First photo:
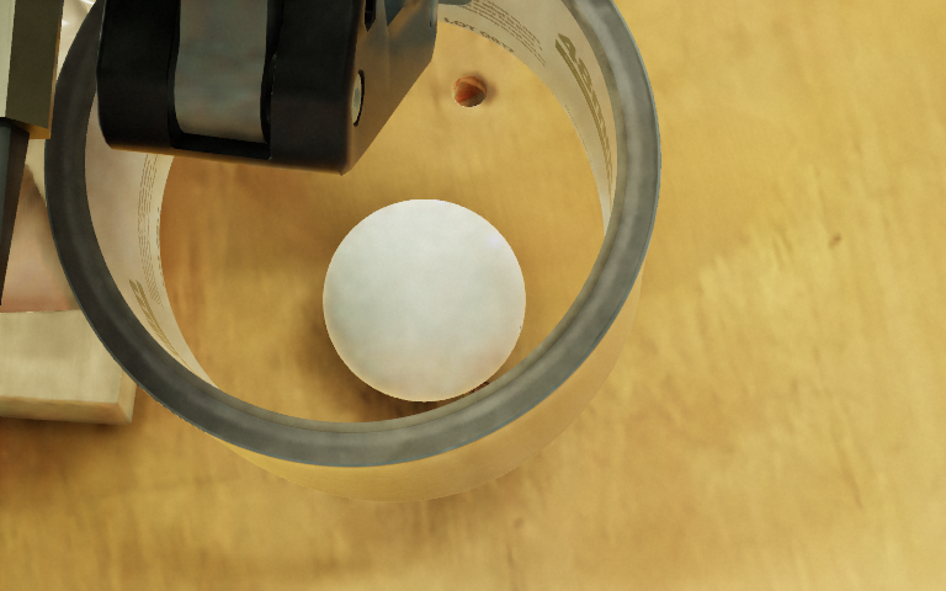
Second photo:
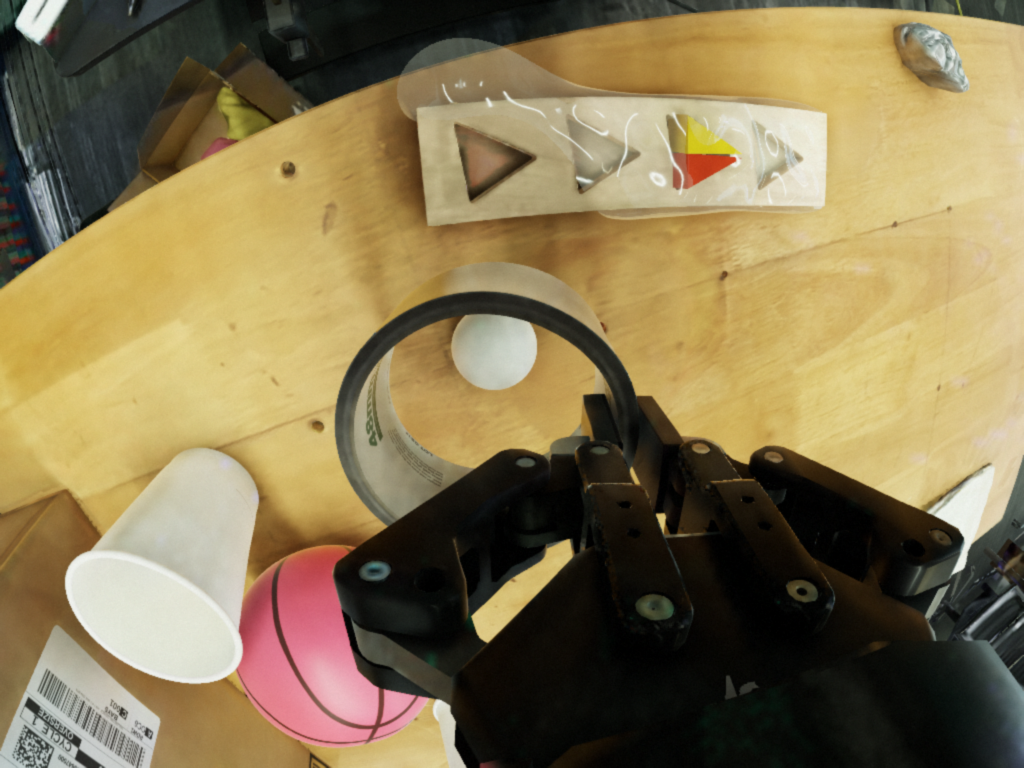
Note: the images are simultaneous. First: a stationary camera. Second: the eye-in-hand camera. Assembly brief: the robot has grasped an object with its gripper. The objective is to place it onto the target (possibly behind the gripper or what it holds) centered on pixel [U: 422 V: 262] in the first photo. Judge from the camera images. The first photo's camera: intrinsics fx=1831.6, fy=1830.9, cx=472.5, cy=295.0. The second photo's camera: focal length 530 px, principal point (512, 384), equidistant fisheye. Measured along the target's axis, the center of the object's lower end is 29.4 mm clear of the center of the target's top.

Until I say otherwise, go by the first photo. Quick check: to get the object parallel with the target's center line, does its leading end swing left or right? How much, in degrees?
5° left
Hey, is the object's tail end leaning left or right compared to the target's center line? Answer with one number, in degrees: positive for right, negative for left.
-5
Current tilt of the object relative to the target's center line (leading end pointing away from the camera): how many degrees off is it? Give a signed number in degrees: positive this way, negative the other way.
10
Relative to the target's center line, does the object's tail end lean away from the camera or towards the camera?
Towards
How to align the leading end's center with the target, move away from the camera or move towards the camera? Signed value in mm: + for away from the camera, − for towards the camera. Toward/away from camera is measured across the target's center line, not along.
6.7
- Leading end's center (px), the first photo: (378, 235)
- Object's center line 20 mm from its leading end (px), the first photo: (364, 206)
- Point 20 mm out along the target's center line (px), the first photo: (420, 219)
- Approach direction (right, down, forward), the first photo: [-0.01, 0.37, 0.93]
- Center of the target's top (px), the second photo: (500, 362)
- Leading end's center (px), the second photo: (489, 379)
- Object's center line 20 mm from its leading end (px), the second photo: (486, 401)
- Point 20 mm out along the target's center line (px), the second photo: (507, 381)
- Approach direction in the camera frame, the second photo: [-0.16, -0.41, 0.90]
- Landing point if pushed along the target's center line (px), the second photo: (480, 351)
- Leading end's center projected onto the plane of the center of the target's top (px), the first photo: (385, 299)
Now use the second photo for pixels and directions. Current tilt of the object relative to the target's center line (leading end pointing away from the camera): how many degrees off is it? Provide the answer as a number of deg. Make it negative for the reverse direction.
5
